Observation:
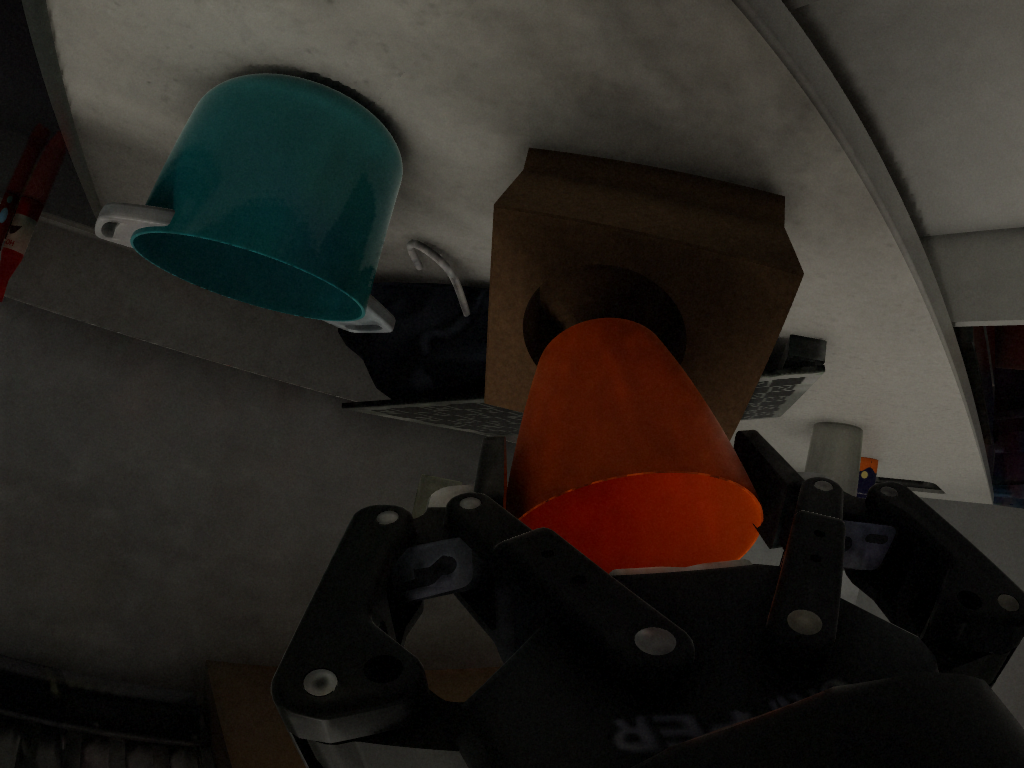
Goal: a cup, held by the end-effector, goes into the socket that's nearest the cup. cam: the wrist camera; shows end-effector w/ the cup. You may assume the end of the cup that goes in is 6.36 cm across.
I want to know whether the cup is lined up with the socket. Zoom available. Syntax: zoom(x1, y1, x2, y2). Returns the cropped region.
zoom(330, 260, 780, 710)
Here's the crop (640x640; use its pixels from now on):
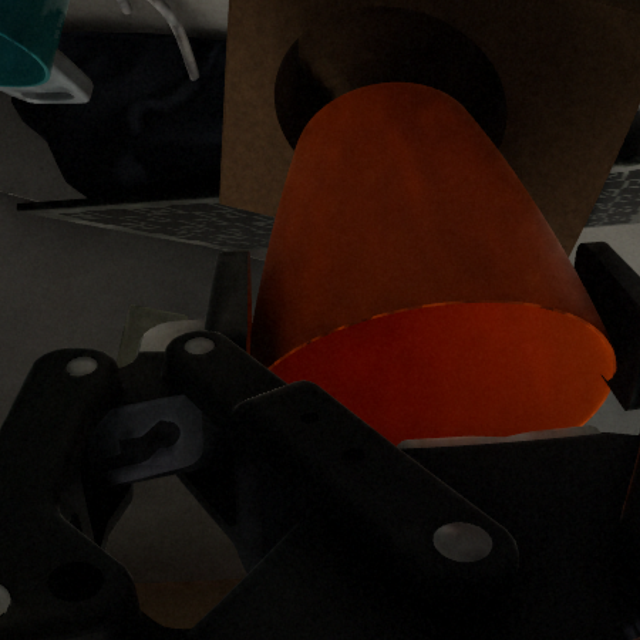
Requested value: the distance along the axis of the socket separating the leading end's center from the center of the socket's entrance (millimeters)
7.0
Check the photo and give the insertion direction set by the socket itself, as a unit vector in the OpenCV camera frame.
[0.26, -0.63, 0.73]
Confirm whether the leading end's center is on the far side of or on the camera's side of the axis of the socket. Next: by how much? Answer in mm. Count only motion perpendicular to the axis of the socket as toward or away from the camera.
9.0 mm to the far side
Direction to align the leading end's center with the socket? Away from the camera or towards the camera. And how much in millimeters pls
9.0 mm towards
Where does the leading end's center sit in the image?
[387, 155]
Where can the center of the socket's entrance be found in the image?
[388, 112]
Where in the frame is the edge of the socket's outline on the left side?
[274, 87]
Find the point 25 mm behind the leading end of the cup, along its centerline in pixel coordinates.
[400, 222]
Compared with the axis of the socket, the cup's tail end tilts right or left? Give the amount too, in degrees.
16° right
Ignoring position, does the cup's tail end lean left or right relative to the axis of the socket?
Right
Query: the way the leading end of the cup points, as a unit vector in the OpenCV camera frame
[0.00, -0.68, 0.73]
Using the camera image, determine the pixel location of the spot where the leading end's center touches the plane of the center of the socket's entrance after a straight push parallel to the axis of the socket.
[390, 139]
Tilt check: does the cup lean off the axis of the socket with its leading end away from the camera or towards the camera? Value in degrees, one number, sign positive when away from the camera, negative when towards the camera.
-1
